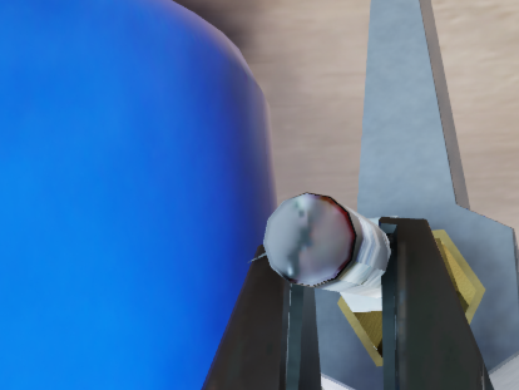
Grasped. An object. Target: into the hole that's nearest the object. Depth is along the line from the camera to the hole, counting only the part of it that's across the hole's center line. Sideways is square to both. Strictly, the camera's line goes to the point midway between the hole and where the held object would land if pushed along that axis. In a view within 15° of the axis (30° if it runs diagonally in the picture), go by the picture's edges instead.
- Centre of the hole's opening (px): (410, 296)
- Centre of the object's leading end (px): (379, 265)
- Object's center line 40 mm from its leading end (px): (322, 244)
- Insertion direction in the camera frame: [0.16, 0.43, 0.89]
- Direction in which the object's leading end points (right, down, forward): [0.11, 0.17, 0.98]
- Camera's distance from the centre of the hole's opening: 15.9 cm
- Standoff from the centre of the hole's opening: 8.1 mm
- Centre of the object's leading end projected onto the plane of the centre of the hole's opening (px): (390, 286)
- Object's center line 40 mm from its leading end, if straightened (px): (304, 120)
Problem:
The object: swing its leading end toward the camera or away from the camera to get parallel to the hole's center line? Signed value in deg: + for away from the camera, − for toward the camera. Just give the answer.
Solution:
-15.2
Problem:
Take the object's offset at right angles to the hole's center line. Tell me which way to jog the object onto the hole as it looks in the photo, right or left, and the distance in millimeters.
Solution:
Right, 1.7 millimeters
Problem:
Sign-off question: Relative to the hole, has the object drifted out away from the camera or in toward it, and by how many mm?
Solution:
Out away from the camera, 2.3 mm
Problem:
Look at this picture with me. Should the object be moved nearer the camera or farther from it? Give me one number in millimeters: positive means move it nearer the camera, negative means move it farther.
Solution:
+2.3 mm
